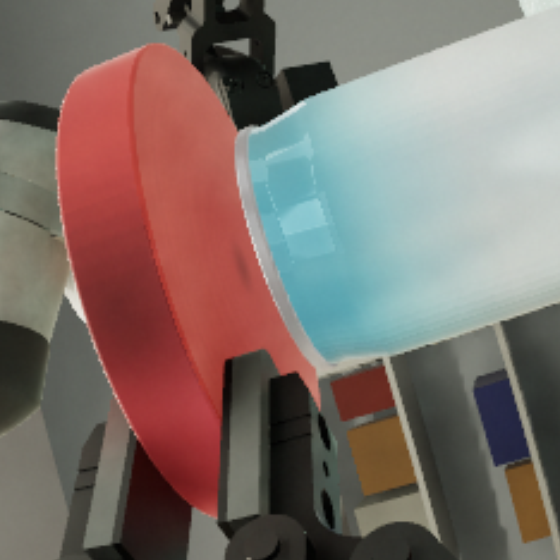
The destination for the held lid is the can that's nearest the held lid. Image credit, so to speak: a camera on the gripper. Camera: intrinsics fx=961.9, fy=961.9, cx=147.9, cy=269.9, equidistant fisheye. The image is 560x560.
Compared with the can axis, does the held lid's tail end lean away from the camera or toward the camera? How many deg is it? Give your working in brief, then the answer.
Leading end at (242, 267)
10 mm back along its center line: (197, 281)
If it were straight, that would be at (197, 282)
The difference has a component of 0.1 px toward the camera
At about 1.49 px/mm, that's 0.1 / 1.49 = 0.1 mm
Its tail end leans asin(0.1 / 10) = 1° that way, so its leading end points away from the camera
Final answer: 1° toward
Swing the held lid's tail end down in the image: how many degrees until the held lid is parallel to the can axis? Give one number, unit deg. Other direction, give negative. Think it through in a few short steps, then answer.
Leading end at (242, 267)
10 mm back along its center line: (197, 281)
If it were straight, that would be at (197, 282)
The difference has a component of 0.9 px up in the image
At about 4.88 px/mm, that's 0.9 / 4.88 = 0.2 mm
Its tail end leans asin(0.2 / 10) = 1° that way, so its leading end points down in the image
Final answer: +1
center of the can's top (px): (286, 248)
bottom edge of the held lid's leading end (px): (312, 490)
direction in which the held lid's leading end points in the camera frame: [0.89, -0.30, -0.34]
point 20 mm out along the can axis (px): (193, 280)
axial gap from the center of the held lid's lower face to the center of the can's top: 10.9 mm
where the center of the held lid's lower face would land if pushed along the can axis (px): (292, 250)
